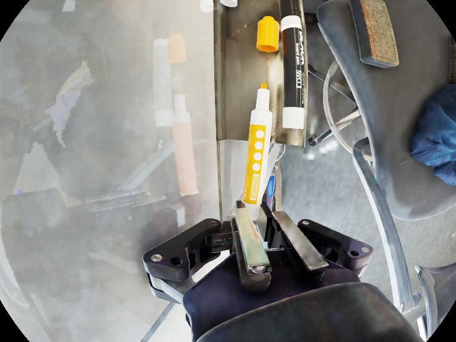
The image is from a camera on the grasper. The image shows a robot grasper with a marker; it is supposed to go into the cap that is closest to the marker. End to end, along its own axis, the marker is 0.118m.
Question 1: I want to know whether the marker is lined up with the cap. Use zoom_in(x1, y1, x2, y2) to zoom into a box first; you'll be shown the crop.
zoom_in(200, 30, 310, 140)
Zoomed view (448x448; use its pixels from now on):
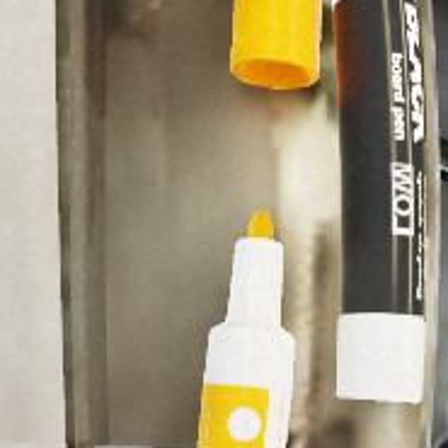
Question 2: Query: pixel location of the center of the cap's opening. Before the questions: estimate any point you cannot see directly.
(274, 73)
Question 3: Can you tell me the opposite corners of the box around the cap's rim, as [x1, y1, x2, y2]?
[240, 61, 308, 85]
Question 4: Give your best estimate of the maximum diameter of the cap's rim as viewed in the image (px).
69 px
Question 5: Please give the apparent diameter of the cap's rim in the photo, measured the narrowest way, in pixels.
24 px
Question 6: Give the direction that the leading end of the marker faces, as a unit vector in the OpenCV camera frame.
[0.08, -0.97, -0.23]
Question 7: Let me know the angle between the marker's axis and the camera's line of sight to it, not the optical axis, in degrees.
74 deg
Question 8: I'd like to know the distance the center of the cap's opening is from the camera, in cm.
16.0 cm
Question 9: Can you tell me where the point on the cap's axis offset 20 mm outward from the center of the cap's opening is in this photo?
(269, 163)
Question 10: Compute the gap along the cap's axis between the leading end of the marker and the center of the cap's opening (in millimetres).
30.7 mm
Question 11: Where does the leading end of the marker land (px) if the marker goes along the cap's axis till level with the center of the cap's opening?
(270, 73)
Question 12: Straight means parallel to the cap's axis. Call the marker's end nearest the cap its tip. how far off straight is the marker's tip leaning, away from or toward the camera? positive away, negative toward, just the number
+5°
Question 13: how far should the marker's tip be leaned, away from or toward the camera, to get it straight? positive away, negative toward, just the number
-5°
